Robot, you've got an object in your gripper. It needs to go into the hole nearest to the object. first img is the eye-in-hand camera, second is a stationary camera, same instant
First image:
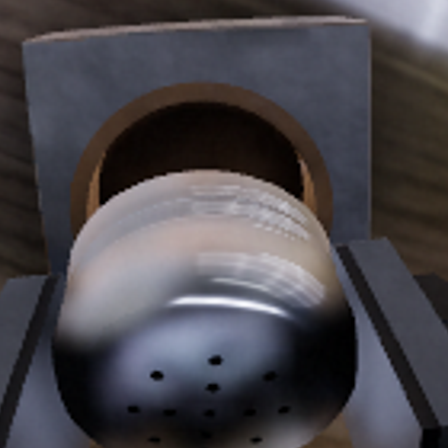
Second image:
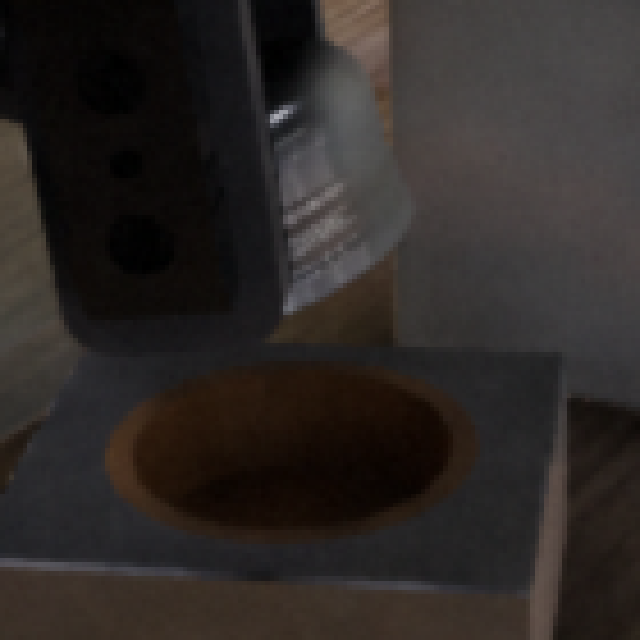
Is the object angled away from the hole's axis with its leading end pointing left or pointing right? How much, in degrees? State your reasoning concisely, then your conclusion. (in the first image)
Leading end at (201, 280)
20 mm back along its center line: (209, 408)
If it were straight, that would be at (203, 359)
The difference has a component of 5.4 px right
At about 9.74 px/mm, that's 5.4 / 9.74 = 0.6 mm
Its back end leans asin(0.6 / 20) = 2° that way, so its leading end points left
So: left, 2°
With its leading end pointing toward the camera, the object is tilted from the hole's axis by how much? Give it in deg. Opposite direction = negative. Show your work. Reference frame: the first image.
If it were straight, the object would be seen about 23° from end-on
It's seen about 43° from end-on
Its back end leans 43 - 23 = 20° away from the camera, so its leading end points toward the camera
So: 20
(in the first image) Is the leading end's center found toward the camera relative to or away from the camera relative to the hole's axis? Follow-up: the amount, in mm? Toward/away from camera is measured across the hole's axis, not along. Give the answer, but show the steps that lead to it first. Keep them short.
The first image: leading end at (201, 280), hole at (201, 214)
The second image: leading end at (267, 262), hole at (291, 445)
Let g be the gap along the axis, d the offset away from the first image's camera, and s the offset to the right in the first image
s ≈ -0.2 mm
In the first image it looks 8.3 mm out along the axis: 0.31 g + 0.95 d = 8.3
In the second image it looks 19.4 mm out along the axis: 0.87 g + 0.12 d - 0.47 s = 19.4
Solving: g = 22.0 mm, d = 1.6 mm
So: away, 1.6 mm
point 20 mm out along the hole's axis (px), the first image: (202, 262)
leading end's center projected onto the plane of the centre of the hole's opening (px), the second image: (277, 443)
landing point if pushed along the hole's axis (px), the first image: (200, 224)
